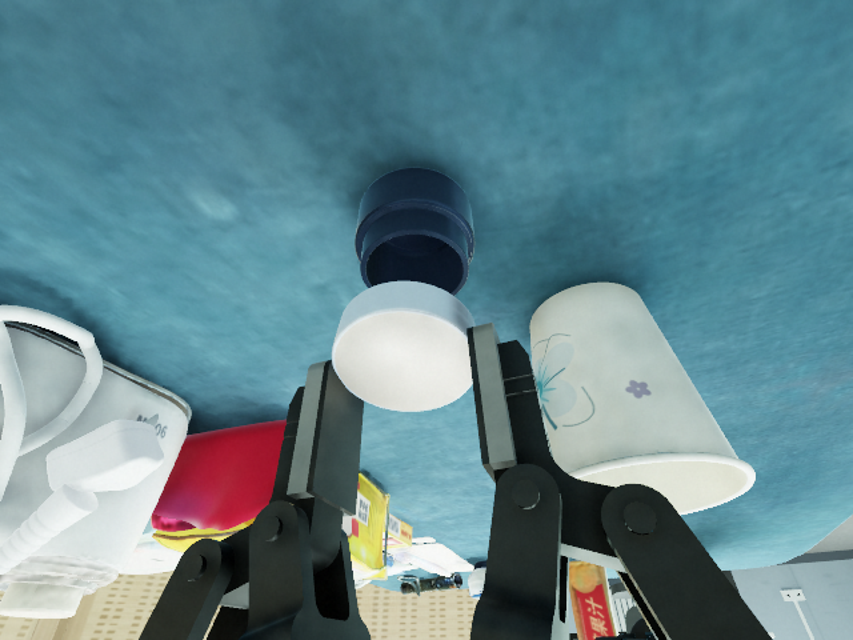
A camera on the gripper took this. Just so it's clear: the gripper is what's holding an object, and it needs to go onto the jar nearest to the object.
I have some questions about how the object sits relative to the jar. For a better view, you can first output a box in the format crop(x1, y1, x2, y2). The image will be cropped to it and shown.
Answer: crop(290, 190, 520, 420)
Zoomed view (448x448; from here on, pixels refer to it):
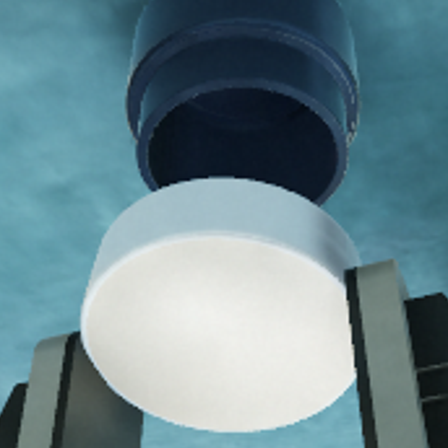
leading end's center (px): [229, 286]
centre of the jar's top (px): [242, 161]
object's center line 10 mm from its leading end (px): [224, 333]
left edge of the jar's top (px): [134, 159]
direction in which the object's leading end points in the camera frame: [0.04, -0.65, 0.76]
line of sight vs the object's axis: 43°
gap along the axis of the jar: 26.6 mm
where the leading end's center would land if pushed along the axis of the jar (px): [232, 161]
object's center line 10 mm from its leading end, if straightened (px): [228, 342]

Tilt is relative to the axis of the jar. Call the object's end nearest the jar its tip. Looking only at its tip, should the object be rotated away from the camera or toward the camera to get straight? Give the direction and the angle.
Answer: Toward the camera, 10°

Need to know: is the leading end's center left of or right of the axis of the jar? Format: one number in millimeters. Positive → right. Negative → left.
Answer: -1.7

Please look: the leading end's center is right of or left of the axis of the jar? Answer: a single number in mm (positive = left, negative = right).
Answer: +1.7
